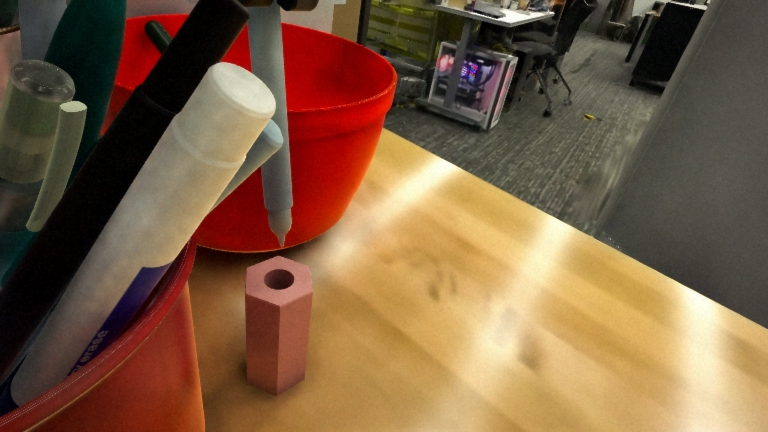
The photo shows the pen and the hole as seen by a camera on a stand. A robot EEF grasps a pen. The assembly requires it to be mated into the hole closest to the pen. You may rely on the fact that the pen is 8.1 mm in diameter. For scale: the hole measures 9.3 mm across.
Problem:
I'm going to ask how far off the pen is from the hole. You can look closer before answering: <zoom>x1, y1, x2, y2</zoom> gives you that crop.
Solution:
<zoom>220, 110, 400, 290</zoom>
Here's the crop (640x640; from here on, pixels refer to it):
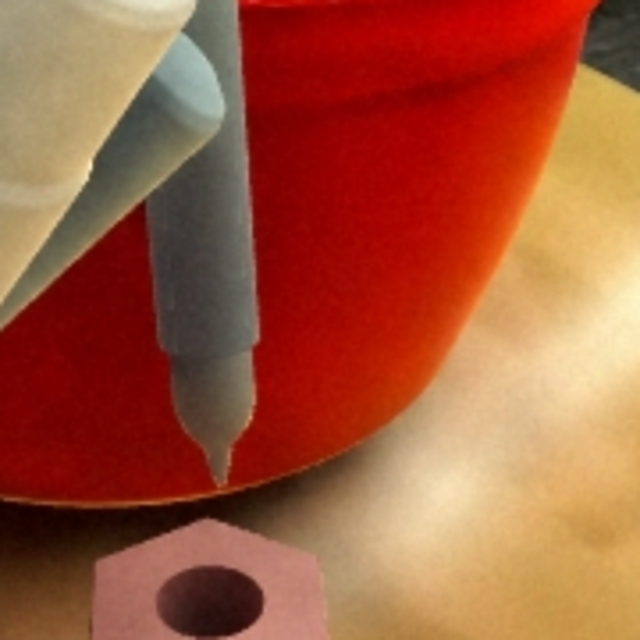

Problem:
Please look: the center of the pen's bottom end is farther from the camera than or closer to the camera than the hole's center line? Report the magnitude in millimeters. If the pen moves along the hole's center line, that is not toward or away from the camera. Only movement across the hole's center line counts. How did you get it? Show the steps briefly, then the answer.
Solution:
Lower end at (221, 485), hole at (210, 601)
Gap along the axis ≈ 9.1 mm
Pushed straight in, it lands at (218, 564)
Its miss has a component of 36.9 px farther from the camera
Scale that way ≈ 7.71 px/mm
Offset = 36.9 / 7.71 = 4.8 mm
Final answer: 4.8 mm farther

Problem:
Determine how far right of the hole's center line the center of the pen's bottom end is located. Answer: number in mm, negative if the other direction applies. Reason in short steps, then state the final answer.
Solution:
Lower end at (221, 485), hole at (210, 601)
Gap along the axis ≈ 9.1 mm
Pushed straight in, it lands at (218, 564)
Its miss has a component of 6.3 px right
Scale that way ≈ 11.59 px/mm
Offset = 6.3 / 11.59 = 0.5 mm
Final answer: 0.5

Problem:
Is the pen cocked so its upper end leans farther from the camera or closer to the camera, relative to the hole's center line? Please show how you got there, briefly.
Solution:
Lower end at (221, 485)
20 mm back along its center line: (203, 271)
If it were straight, that would be at (228, 290)
The difference has a component of 21.9 px farther from the camera
At about 6.57 px/mm, that's 21.9 / 6.57 = 3.3 mm
Its upper end leans asin(3.3 / 20) = 9° that way, so its lower end points closer to the camera
Final answer: farther

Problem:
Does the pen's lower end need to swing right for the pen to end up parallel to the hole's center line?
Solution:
no

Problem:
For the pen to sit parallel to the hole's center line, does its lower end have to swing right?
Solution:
no

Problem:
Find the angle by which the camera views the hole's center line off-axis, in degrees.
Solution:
47

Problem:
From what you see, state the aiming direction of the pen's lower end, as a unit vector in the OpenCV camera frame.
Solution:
[-0.03, 0.90, 0.43]

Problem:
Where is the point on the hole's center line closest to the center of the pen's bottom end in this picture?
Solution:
(213, 521)
